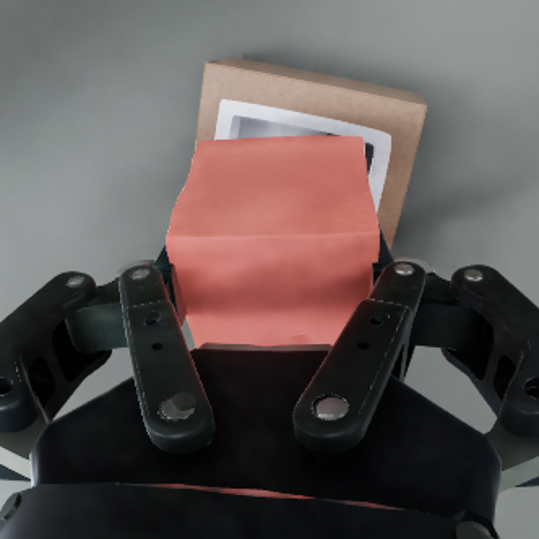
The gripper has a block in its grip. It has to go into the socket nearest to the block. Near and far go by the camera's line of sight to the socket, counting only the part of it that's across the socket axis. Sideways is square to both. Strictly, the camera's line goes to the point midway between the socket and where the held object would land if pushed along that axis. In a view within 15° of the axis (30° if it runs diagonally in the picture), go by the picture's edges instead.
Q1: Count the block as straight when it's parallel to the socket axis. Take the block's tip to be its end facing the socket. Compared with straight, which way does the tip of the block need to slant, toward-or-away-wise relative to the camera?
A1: Away from the camera

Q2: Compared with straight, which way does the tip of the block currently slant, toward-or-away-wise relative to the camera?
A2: Toward the camera

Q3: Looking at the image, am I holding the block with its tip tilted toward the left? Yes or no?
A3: Yes

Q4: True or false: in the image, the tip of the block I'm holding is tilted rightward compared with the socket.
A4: False

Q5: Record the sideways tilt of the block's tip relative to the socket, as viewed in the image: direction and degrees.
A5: Left, 16°

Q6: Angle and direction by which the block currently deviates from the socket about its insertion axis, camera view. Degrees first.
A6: 10° counterclockwise

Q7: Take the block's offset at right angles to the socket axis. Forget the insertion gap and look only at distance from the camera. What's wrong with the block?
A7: Too close to the camera.
